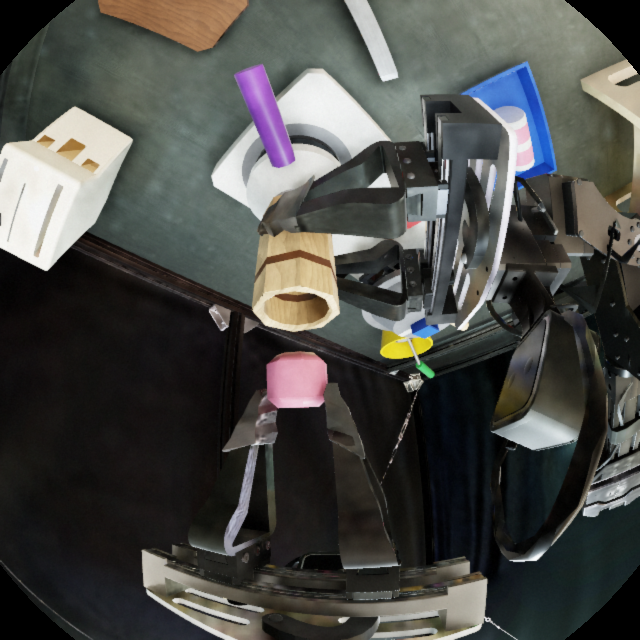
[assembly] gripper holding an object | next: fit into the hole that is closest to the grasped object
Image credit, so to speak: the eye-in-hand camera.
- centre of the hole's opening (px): [296, 312]
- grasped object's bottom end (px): [296, 355]
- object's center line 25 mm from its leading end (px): [298, 407]
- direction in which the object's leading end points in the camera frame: [-0.05, -0.95, 0.31]
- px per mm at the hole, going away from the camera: 1.0
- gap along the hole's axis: 22.6 mm
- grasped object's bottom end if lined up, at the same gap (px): [296, 353]
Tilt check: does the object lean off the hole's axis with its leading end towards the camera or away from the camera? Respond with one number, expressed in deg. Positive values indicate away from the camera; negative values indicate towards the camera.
-11
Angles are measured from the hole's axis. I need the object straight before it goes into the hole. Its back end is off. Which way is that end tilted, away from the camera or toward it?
Away from the camera.
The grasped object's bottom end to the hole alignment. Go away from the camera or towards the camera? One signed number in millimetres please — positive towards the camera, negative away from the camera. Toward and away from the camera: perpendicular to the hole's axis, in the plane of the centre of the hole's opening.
+2.9
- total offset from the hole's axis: 2.9 mm
